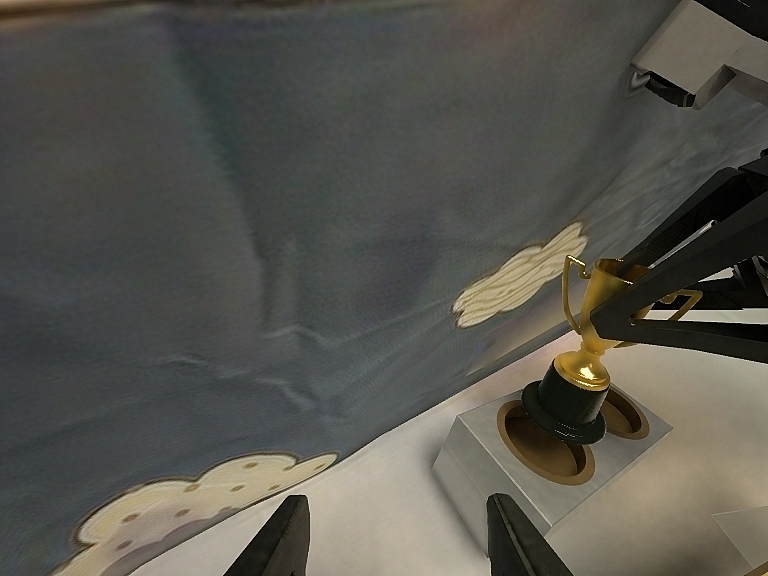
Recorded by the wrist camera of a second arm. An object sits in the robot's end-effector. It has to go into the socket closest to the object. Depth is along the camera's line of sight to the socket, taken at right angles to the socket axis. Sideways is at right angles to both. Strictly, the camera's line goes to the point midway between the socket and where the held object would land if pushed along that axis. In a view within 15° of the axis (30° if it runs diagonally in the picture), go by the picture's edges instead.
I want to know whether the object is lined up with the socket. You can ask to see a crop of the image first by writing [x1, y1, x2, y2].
[410, 240, 730, 560]
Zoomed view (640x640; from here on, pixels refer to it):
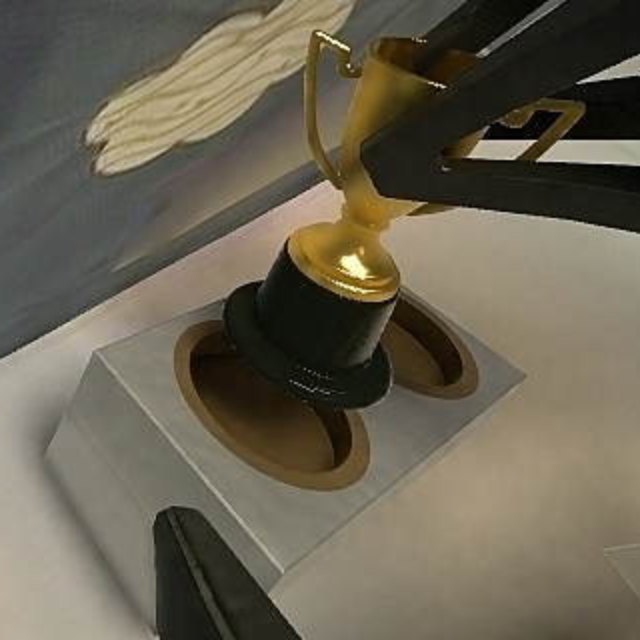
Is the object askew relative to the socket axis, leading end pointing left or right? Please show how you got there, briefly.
Leading end at (303, 341)
50 mm back along its center line: (366, 212)
If it were straight, that would be at (386, 215)
The difference has a component of 18.5 px left
At about 4.33 px/mm, that's 18.5 / 4.33 = 4.3 mm
Its rear end leans asin(4.3 / 50) = 5° that way, so its leading end points right
=> right
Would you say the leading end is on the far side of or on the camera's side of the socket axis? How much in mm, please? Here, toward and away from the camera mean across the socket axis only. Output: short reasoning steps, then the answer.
Leading end at (303, 341), socket at (268, 395)
Gap along the axis ≈ 26.5 mm
Pushed straight in, it lands at (266, 396)
Its miss has a component of 2.4 px towards the camera
Scale that way ≈ 1.95 px/mm
Offset = 2.4 / 1.95 = 1.2 mm
=> camera's side, 1.2 mm
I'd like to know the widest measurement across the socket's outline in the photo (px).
190 px
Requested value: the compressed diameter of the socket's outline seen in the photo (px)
102 px
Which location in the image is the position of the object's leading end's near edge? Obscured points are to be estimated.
(274, 386)
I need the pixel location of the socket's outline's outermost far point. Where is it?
(294, 356)
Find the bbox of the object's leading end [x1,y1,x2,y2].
[221, 284, 391, 410]
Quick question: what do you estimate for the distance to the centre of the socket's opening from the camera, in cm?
26.6 cm
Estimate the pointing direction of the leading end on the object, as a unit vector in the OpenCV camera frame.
[-0.10, 0.87, 0.48]
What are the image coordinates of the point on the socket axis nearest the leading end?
(305, 340)
